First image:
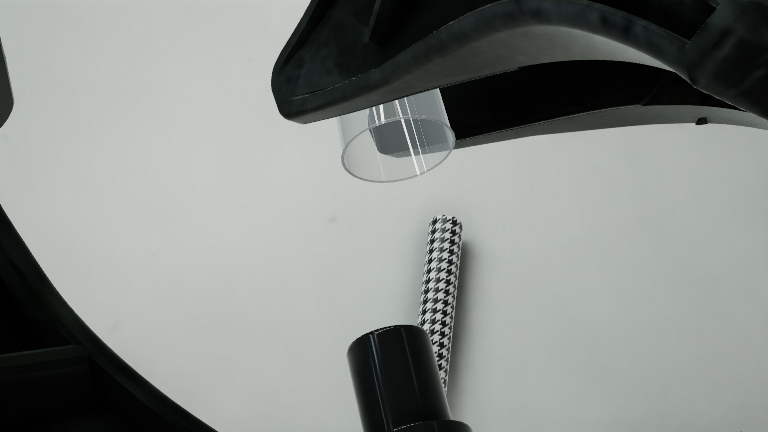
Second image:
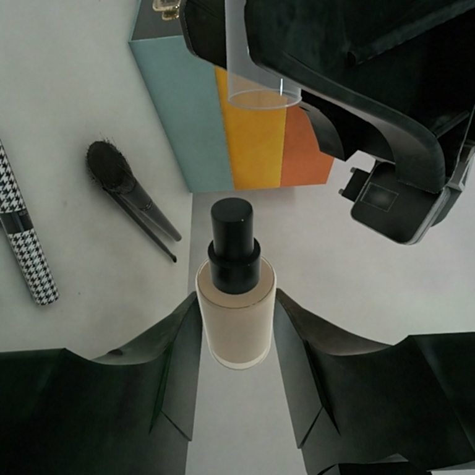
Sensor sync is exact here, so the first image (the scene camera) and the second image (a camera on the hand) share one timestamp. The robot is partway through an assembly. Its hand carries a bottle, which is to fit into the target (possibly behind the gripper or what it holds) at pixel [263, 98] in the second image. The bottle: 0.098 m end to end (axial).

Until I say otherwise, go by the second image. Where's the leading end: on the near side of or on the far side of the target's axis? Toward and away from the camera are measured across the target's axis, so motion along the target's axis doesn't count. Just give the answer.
Near side

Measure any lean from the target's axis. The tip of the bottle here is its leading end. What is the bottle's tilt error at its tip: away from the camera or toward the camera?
The tip is off by 2° toward the camera.

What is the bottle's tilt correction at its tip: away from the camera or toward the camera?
The tip needs 2° away from the camera.

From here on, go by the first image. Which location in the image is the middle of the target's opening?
(398, 151)

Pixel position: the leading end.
(386, 341)

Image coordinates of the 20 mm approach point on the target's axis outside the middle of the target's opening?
(419, 240)

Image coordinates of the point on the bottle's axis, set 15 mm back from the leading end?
(404, 415)

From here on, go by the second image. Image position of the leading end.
(231, 207)

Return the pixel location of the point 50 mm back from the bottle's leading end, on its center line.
(236, 291)

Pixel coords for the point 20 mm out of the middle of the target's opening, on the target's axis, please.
(262, 160)

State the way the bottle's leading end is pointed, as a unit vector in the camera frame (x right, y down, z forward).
[-0.03, -0.74, -0.67]

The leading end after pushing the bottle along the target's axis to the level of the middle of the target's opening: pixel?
(225, 108)

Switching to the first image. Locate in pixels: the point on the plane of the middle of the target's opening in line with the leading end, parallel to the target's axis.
(354, 188)

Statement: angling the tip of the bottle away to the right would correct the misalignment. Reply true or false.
true

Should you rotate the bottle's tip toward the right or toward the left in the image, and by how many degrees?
Toward the right, 2°

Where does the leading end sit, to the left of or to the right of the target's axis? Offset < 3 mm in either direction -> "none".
Left

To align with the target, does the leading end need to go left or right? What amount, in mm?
Right, 10 mm
